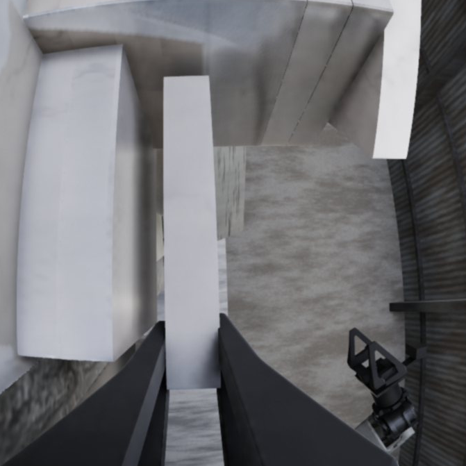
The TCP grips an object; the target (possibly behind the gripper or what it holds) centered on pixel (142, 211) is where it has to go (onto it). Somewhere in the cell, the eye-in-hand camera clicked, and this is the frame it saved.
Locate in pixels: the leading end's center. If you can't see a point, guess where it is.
[173, 237]
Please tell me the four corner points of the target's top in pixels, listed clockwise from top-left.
[121, 28], [156, 142], [158, 323], [114, 364]
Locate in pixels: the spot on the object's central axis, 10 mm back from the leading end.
[197, 237]
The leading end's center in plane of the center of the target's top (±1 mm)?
No
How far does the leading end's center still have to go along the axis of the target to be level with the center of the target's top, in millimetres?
12 mm
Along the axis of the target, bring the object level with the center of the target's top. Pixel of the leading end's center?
[145, 238]
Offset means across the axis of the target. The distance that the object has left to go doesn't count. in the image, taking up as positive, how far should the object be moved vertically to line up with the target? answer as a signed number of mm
+11 mm
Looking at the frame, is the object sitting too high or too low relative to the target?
Too low
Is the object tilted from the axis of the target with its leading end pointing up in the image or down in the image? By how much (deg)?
Up, 0.1 degrees
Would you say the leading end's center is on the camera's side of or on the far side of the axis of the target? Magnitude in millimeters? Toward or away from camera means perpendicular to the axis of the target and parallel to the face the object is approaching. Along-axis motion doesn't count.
Can't tell exactly from this view: somewhere between 3 mm to the far side and 14 mm to the far side. I'd look again from closer, or from another side.
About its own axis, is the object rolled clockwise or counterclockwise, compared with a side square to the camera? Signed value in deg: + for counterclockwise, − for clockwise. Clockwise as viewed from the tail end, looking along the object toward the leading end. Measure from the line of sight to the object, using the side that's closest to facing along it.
-8.1
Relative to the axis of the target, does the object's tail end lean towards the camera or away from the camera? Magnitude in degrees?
Away, 0.8 degrees
